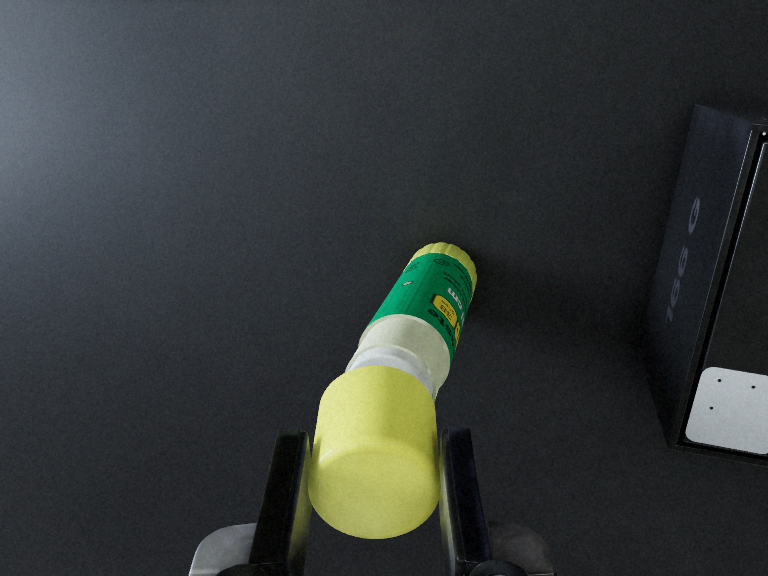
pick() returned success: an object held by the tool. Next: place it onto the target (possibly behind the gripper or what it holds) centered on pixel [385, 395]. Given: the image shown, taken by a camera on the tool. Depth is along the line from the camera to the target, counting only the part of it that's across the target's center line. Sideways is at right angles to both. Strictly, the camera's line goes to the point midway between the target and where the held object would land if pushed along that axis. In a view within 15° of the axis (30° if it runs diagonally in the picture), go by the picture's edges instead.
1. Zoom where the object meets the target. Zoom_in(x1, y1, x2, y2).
zoom_in(260, 300, 520, 560)
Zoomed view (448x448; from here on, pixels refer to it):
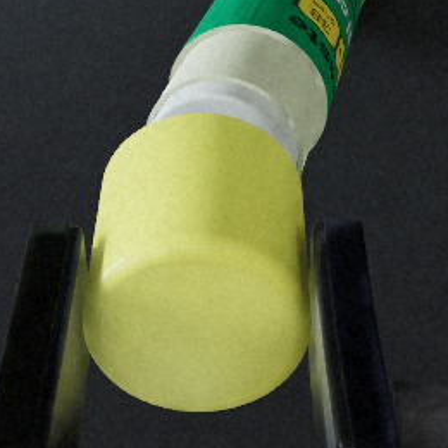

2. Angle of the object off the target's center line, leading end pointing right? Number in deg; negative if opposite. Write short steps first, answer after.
Leading end at (201, 195)
20 mm back along its center line: (198, 285)
If it were straight, that would be at (168, 267)
The difference has a component of 35.2 px right
At about 7.27 px/mm, that's 35.2 / 7.27 = 4.8 mm
Its back end leans asin(4.8 / 20) = 14° that way, so its leading end points left
=> -14

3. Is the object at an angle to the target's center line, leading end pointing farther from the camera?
no

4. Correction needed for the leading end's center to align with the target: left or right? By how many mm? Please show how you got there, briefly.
Leading end at (201, 195), target at (215, 165)
Gap along the axis ≈ 9.9 mm
Pushed straight on, it lands at (216, 165)
Its miss has a component of 0.5 px right
Scale that way ≈ 6.2 px/mm
Offset = 0.5 / 6.2 = 0.1 mm
=> 0.1 mm left

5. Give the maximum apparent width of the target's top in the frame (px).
153

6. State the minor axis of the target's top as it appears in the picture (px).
132

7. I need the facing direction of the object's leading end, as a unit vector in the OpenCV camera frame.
[0.02, -0.46, 0.89]
